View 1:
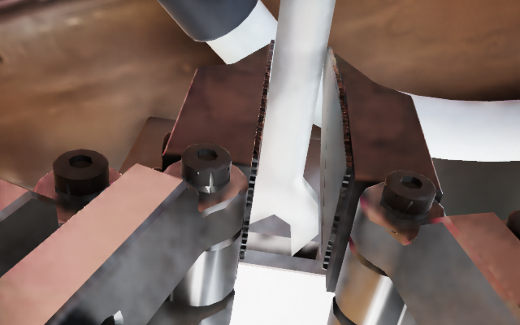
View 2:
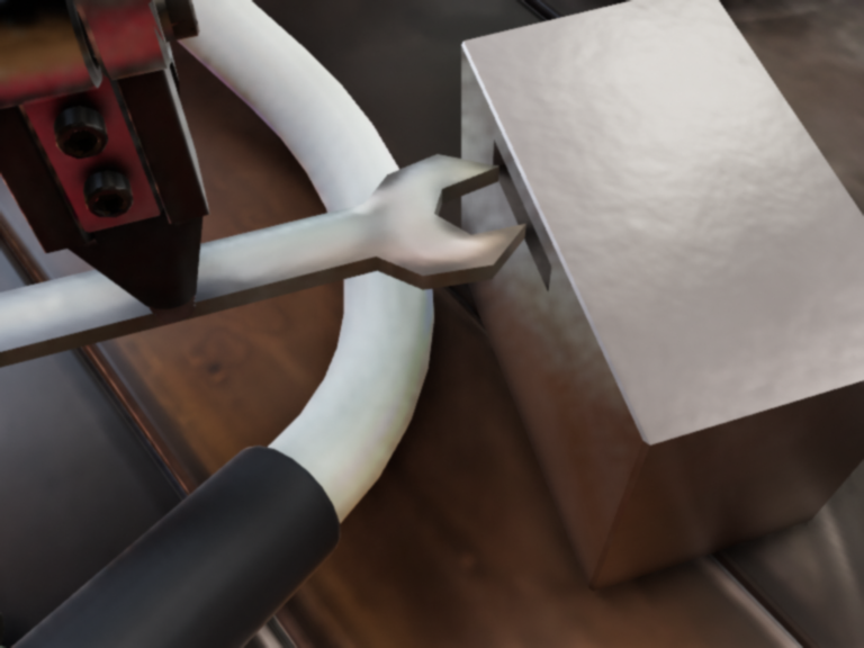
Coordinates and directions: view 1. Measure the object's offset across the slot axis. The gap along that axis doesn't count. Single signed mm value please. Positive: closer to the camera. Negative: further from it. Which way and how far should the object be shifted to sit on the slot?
-4.0
